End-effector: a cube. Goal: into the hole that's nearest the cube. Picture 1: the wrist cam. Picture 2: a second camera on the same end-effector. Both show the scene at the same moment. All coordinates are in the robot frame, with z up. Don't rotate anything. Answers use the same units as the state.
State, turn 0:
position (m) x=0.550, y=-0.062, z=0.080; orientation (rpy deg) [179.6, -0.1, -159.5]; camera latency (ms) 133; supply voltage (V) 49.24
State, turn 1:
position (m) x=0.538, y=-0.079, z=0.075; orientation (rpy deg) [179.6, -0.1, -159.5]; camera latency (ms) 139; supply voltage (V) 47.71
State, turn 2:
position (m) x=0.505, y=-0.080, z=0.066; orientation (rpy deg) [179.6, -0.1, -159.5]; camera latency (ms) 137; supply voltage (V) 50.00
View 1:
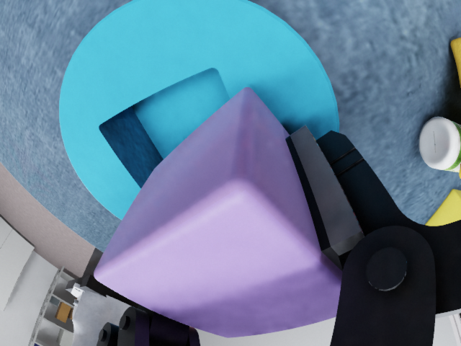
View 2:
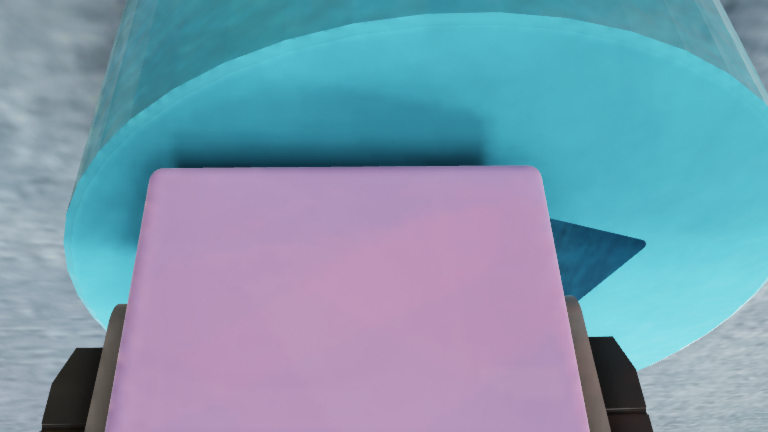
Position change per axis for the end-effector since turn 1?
x=-0.033, y=-0.001, z=-0.009
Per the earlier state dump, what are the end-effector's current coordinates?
x=0.505, y=-0.080, z=0.066
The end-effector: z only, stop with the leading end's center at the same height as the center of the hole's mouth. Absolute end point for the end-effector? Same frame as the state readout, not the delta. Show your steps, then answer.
Now at x=0.505, y=-0.080, z=0.066
Move by x=0.000, y=0.000, z=-0.004
x: 0.505 + 0.000 = 0.505
y: -0.080 + 0.000 = -0.080
z: 0.066 - 0.004 = 0.062
=> x=0.505, y=-0.080, z=0.062
